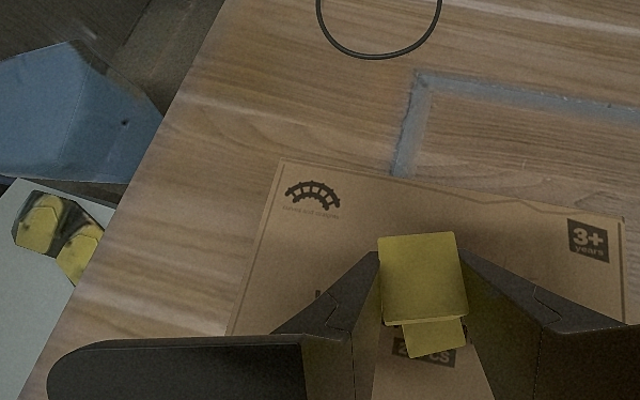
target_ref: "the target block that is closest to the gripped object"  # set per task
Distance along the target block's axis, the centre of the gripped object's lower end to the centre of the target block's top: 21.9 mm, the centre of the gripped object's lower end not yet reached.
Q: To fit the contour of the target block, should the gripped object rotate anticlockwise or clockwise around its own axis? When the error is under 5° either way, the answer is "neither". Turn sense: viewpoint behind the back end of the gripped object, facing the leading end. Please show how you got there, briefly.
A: Across its leading end, its midline runs from (382, 289) to (447, 283)
Matched to the target block, that would run from (382, 293) to (446, 279)
So it's rolled about 7° clockwise
Final answer: anticlockwise
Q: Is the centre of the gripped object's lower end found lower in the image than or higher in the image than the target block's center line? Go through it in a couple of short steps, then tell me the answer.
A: Leading end at (415, 286), target block at (431, 320)
Gap along the axis ≈ 21.9 mm
Pushed straight on, it lands at (410, 285)
Its miss has a component of 35.4 px toward the top of the picture
Scale that way ≈ 2.41 px/mm
Offset = 35.4 / 2.41 = 14.7 mm
Final answer: higher
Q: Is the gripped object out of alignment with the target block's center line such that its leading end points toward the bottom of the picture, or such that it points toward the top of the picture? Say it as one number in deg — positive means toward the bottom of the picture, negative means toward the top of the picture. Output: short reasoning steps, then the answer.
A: Leading end at (415, 286)
20 mm back along its center line: (419, 276)
If it were straight, that would be at (420, 288)
The difference has a component of 11.8 px toward the top of the picture
At about 3.28 px/mm, that's 11.8 / 3.28 = 3.6 mm
Its back end leans asin(3.6 / 20) = 10° that way, so its leading end points toward the bottom of the picture
Final answer: 10
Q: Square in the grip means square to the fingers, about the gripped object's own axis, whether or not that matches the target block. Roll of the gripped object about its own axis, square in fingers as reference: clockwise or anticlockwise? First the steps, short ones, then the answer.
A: Across its leading end, its midline runs from (382, 289) to (447, 283)
Square in the fingers, that would run from (381, 287) to (448, 285)
So it's rolled about 3° anticlockwise
Final answer: anticlockwise
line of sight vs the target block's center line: 10°
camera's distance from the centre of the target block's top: 14.5 cm
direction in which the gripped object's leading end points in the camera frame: [0.02, 0.47, 0.88]
